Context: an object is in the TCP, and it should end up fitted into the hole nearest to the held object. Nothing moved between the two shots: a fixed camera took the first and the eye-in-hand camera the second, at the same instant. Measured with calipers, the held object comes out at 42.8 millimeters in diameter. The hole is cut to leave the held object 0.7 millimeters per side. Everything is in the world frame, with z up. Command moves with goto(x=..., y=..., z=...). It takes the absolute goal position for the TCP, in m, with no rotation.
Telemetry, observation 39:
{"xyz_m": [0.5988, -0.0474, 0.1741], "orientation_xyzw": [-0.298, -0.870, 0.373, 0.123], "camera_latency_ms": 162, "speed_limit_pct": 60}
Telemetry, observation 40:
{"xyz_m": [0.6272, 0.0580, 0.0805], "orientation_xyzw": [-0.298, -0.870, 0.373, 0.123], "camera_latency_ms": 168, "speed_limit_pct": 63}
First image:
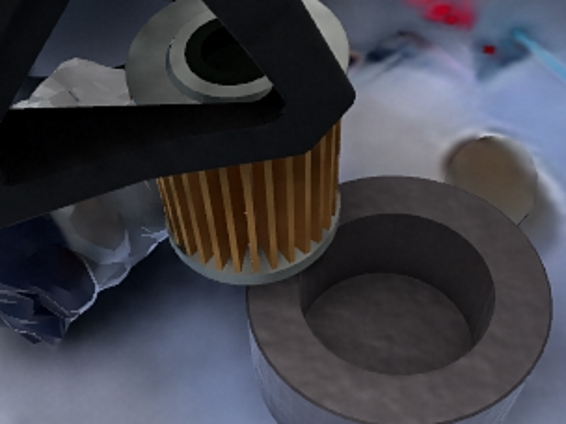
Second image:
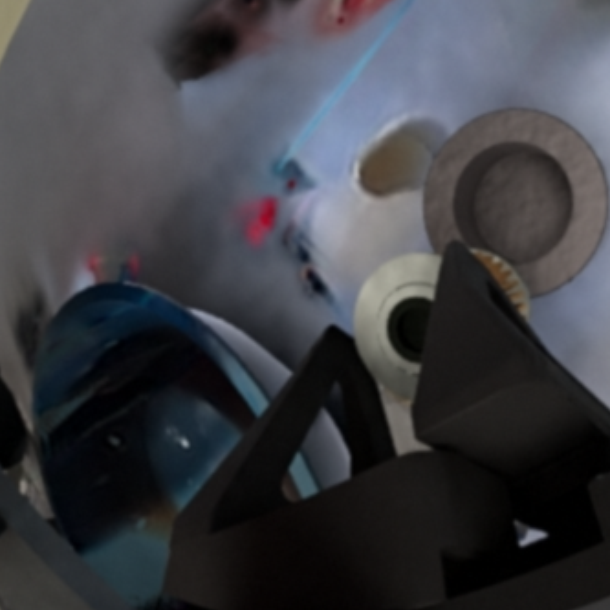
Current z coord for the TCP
0.0805
